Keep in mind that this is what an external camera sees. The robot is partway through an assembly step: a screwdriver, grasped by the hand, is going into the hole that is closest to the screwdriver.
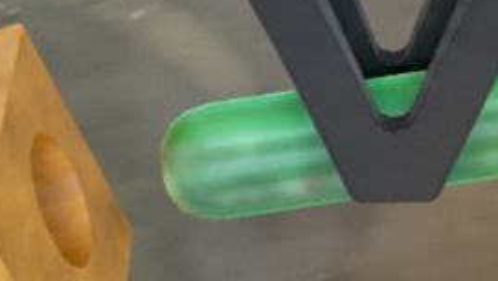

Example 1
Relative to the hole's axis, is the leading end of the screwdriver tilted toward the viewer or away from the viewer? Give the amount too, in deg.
9° toward
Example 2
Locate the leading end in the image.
(162, 169)
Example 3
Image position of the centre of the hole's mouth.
(61, 200)
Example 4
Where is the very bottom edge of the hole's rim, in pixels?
(82, 268)
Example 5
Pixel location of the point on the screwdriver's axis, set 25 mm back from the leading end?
(310, 147)
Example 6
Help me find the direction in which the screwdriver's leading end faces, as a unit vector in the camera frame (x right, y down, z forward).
[-0.99, 0.15, -0.01]
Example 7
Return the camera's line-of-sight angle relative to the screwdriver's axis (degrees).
82
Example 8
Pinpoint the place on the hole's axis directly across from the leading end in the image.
(162, 167)
